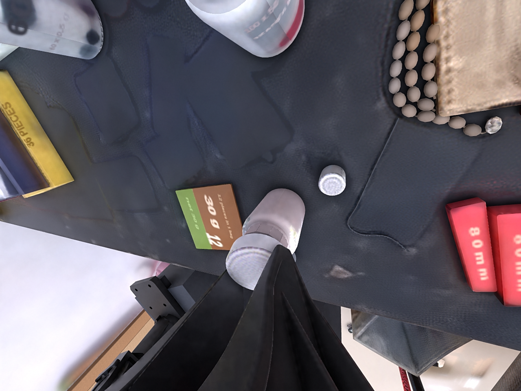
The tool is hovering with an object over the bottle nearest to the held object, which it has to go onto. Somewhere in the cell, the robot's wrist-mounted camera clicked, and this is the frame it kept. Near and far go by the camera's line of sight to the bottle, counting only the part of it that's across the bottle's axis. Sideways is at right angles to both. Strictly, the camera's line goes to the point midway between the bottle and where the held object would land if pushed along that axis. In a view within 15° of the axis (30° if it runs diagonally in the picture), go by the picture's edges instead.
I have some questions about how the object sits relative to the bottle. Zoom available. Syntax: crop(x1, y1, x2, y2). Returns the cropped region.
crop(210, 200, 310, 300)
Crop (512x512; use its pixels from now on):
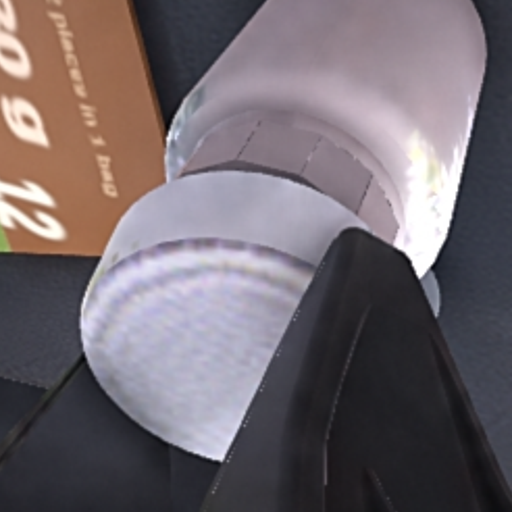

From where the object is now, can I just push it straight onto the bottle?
No. Tilt the object's tail end 9 deg left, pivoting on its leading end. Then push it straight on.
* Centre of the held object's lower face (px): (254, 281)
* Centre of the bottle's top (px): (261, 267)
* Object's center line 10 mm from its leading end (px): (239, 342)
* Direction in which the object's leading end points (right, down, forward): [0.18, -0.46, 0.87]
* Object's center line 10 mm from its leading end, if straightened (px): (226, 336)
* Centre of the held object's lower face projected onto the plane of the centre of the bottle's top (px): (262, 266)
